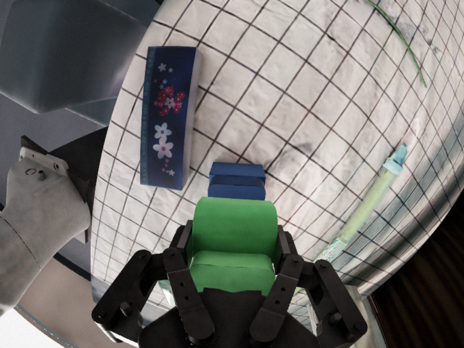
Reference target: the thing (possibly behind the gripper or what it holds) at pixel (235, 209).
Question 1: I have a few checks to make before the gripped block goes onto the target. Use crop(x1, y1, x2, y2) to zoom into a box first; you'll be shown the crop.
crop(120, 150, 300, 330)
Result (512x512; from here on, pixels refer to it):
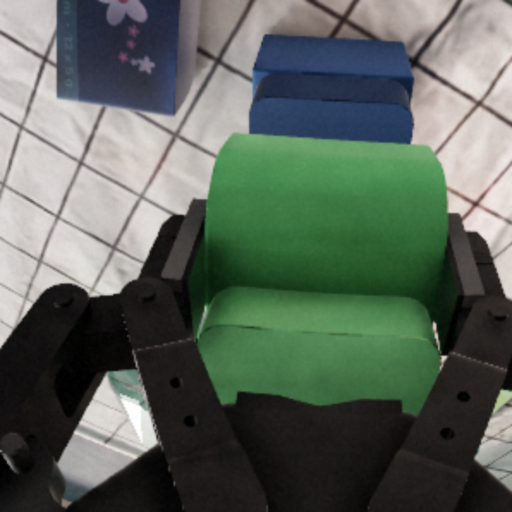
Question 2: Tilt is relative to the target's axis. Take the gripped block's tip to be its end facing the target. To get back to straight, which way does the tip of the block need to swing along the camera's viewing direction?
Toward the camera
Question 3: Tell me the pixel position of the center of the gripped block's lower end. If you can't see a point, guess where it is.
[324, 232]
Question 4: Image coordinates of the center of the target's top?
[328, 170]
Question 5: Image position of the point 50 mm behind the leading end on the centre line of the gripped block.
[321, 311]
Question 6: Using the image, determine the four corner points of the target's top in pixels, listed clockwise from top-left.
[247, 94], [417, 103], [397, 233], [249, 225]
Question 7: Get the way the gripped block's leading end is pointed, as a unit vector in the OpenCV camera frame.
[0.03, -0.12, 0.99]
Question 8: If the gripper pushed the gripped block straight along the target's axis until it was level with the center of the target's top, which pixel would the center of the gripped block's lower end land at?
[326, 169]
